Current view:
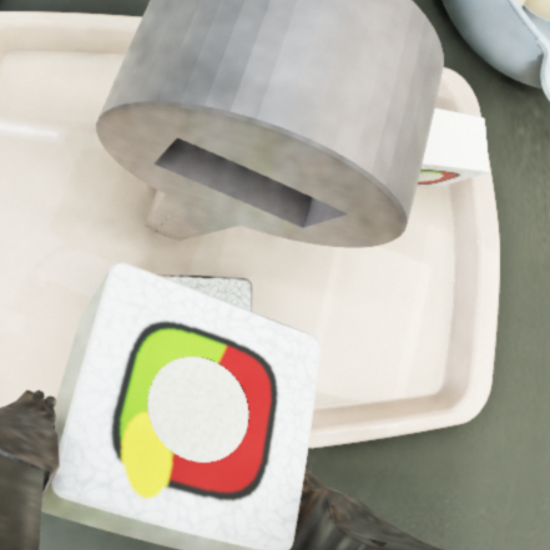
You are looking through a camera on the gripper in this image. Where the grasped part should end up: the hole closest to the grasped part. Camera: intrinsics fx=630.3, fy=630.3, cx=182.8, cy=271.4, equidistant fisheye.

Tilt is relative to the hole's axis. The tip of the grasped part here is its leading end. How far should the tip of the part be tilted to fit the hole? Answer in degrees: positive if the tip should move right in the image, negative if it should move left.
+6.3°
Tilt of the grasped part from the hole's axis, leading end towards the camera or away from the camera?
Away
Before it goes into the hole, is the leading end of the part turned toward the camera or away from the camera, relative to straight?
away
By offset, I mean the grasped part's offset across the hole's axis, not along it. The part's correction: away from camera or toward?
Away from the camera.
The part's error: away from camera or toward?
Toward the camera.
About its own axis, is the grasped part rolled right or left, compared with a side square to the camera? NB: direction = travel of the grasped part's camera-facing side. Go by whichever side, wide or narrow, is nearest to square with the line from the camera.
Right
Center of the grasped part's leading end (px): (198, 322)
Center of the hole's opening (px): (247, 187)
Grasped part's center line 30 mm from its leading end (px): (161, 491)
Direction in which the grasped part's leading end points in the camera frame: [0.20, -0.83, 0.52]
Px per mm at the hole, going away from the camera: 1.4
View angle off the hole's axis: 72.4 degrees
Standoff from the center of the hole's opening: 32.1 mm
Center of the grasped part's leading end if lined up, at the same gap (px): (198, 330)
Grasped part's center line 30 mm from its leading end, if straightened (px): (141, 485)
